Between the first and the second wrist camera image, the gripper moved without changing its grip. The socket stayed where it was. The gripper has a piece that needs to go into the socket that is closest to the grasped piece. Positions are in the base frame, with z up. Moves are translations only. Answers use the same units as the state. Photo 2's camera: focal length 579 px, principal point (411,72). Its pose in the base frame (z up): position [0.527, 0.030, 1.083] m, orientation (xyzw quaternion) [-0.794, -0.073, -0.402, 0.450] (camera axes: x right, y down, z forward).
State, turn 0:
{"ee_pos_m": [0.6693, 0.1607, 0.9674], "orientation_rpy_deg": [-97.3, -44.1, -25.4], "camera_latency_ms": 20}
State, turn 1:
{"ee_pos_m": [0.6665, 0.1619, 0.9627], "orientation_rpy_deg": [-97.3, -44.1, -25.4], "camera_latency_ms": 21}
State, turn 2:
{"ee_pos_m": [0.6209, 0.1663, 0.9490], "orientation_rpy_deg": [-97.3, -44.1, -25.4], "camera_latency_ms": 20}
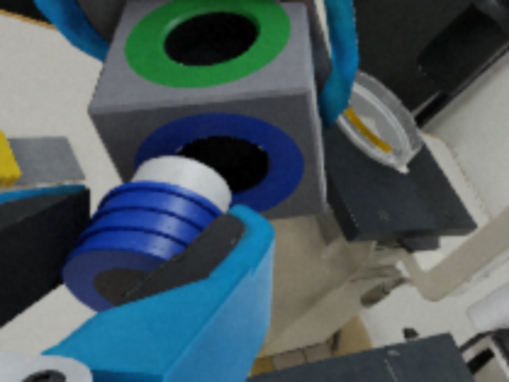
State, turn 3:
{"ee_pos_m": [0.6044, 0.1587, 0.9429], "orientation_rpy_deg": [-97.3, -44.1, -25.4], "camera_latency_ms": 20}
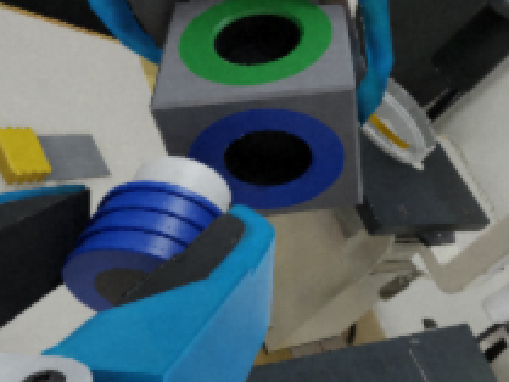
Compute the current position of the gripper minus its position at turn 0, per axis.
[-0.0649, -0.0020, -0.0245]
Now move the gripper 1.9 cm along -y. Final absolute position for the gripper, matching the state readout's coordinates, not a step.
[0.6044, 0.1397, 0.9429]
